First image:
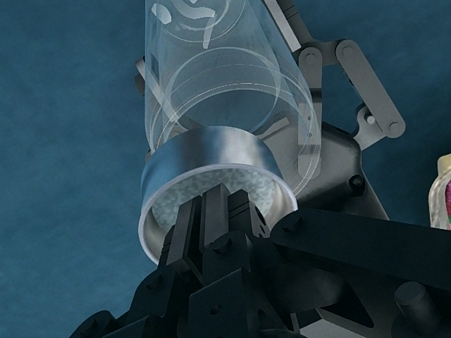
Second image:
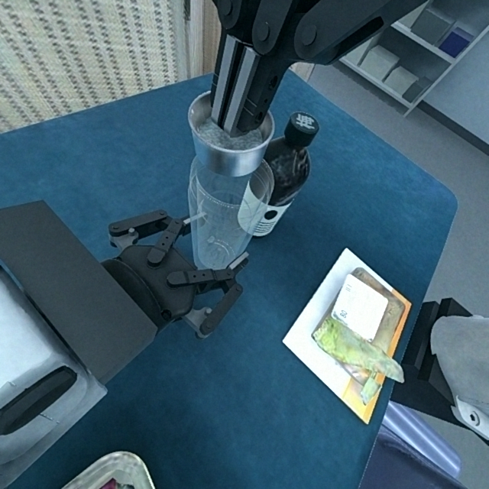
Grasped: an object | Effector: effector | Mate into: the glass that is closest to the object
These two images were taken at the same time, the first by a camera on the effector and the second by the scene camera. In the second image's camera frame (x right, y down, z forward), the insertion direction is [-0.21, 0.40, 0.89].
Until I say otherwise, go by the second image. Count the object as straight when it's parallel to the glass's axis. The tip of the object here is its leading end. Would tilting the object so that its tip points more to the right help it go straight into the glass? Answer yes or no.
no
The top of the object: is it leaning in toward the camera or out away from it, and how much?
In toward the camera, 5 degrees
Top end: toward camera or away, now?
toward
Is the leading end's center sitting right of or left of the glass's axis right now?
Left
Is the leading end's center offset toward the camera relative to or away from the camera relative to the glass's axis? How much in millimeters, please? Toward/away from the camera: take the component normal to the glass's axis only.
10.0 mm away
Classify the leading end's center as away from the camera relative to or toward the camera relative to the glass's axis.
Away
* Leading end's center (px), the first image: [209, 181]
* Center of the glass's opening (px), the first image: [238, 157]
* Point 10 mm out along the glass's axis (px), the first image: [242, 173]
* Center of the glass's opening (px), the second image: [234, 173]
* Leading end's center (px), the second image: [230, 148]
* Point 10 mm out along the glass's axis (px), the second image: [236, 162]
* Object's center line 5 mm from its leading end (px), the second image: [230, 142]
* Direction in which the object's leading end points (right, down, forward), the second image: [-0.15, 0.34, 0.93]
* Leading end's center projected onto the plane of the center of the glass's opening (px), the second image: [227, 161]
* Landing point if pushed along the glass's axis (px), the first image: [207, 163]
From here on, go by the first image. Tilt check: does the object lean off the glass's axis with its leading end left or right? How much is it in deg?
2° left
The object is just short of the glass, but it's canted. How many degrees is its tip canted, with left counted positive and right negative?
+2°
